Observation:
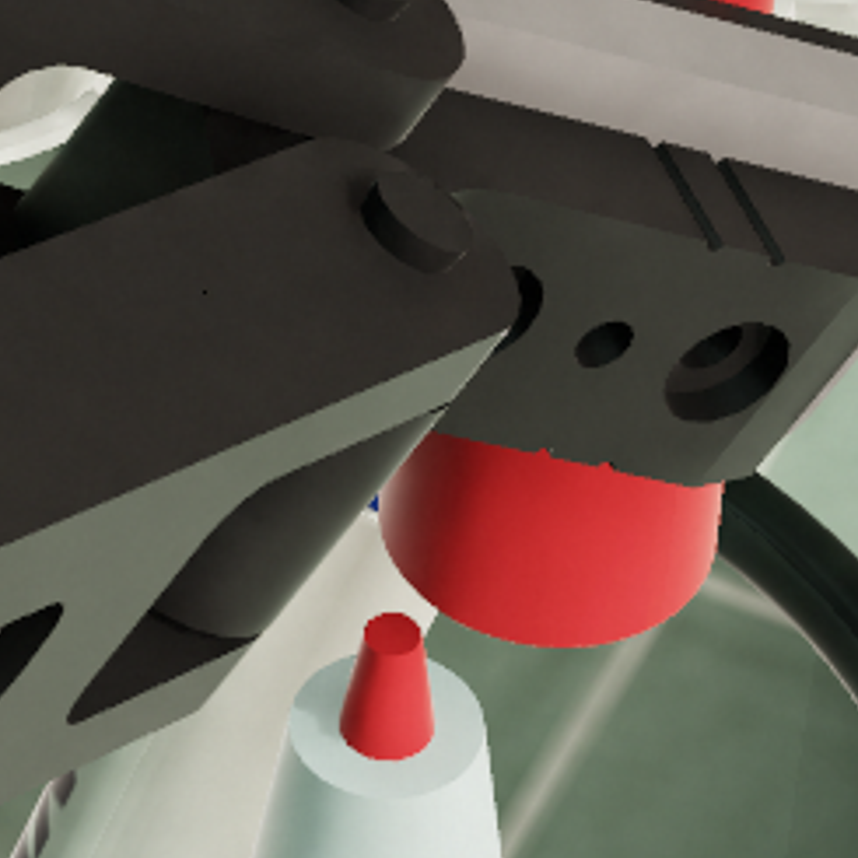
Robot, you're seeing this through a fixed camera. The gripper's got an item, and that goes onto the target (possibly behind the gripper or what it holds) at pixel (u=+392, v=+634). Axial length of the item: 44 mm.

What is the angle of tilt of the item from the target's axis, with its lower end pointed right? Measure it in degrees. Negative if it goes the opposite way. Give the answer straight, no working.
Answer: -3

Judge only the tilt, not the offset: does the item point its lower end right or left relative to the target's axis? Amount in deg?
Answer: Left, 3°

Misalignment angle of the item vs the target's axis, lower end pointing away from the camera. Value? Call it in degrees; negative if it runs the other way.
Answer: -1

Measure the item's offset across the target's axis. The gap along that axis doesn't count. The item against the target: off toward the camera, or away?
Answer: away

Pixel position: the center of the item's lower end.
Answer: [546, 524]

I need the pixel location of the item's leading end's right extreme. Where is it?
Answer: [716, 542]

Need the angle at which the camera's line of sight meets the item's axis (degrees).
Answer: 43°

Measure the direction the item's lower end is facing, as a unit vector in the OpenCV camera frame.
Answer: [-0.07, 0.67, 0.74]

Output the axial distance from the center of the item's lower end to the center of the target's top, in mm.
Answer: 5.1 mm

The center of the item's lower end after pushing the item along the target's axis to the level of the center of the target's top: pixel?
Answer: [541, 591]
